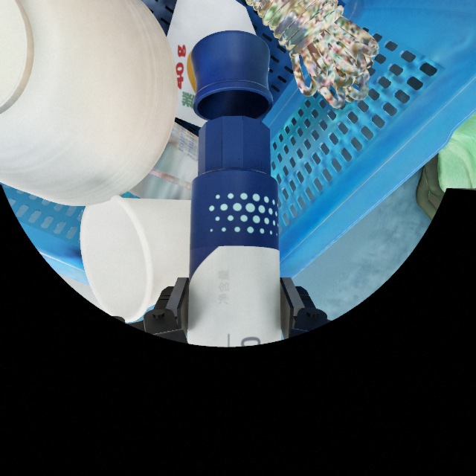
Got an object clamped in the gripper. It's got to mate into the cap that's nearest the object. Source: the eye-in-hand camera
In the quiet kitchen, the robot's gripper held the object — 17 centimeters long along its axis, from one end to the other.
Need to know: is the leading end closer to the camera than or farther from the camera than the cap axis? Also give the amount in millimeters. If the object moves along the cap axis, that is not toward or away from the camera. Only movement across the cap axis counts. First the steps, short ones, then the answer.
Leading end at x=234, y=134, cap at x=233, y=108
Gap along the axis ≈ 17.7 mm
Pushed straight in, it lands at x=233, y=104
Its miss has a component of 3.5 px closer to the camera
Scale that way ≈ 0.77 px/mm
Offset = 3.5 / 0.77 = 4.5 mm
=> 4.5 mm closer

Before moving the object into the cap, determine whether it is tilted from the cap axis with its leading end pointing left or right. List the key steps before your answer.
Leading end at x=234, y=134
50 mm back along its center line: x=234, y=218
If it were straight, that would be at x=239, y=219
The difference has a component of 4.6 px left
At about 1.76 px/mm, that's 4.6 / 1.76 = 2.6 mm
Its back end leans asin(2.6 / 50) = 3° that way, so its leading end points right
=> right

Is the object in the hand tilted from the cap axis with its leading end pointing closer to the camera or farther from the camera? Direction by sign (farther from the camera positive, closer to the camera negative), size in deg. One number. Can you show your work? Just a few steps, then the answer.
If it were straight, the object would be seen about 70° from end-on
It's seen about 63° from end-on
Its back end leans 70 - 63 = 7° closer to the camera, so its leading end points farther from the camera
=> +7

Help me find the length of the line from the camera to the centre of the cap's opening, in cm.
20.7 cm

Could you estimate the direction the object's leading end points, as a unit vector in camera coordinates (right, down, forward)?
[0.00, -0.99, 0.16]

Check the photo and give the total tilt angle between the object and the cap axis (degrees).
7
